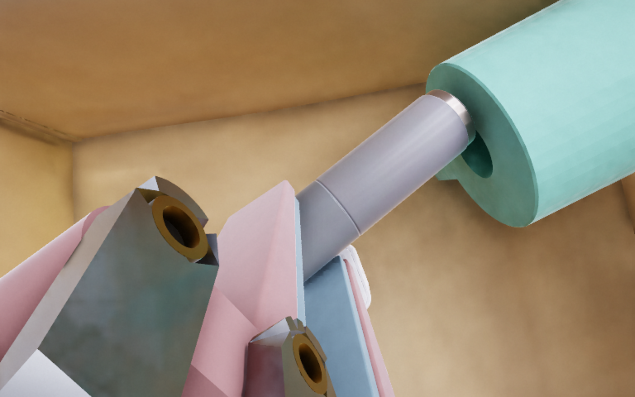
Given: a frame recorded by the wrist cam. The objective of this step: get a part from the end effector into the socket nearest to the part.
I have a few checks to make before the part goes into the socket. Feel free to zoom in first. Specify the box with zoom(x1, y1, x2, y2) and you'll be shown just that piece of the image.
zoom(285, 0, 635, 350)
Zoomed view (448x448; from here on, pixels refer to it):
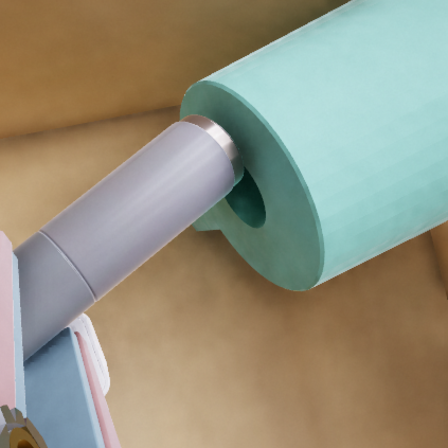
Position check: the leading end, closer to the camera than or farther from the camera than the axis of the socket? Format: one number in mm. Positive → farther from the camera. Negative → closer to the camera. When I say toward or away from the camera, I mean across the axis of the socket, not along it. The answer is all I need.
-8.8
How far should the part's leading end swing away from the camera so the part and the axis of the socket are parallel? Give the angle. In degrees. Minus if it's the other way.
-8
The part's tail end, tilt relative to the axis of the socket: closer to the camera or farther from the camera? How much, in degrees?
Closer, 8 deg
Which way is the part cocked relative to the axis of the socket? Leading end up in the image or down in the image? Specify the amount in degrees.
Up, 11 deg
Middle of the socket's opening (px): [238, 190]
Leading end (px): [210, 149]
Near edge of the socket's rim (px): [256, 184]
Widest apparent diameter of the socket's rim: 85 px
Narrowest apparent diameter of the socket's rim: 34 px
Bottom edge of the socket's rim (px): [258, 228]
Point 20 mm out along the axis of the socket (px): [171, 225]
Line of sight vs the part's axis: 61 deg
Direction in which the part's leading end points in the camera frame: [0.78, -0.62, 0.10]
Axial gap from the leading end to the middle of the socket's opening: 4.8 mm
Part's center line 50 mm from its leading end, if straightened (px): [32, 242]
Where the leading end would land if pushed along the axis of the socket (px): [228, 140]
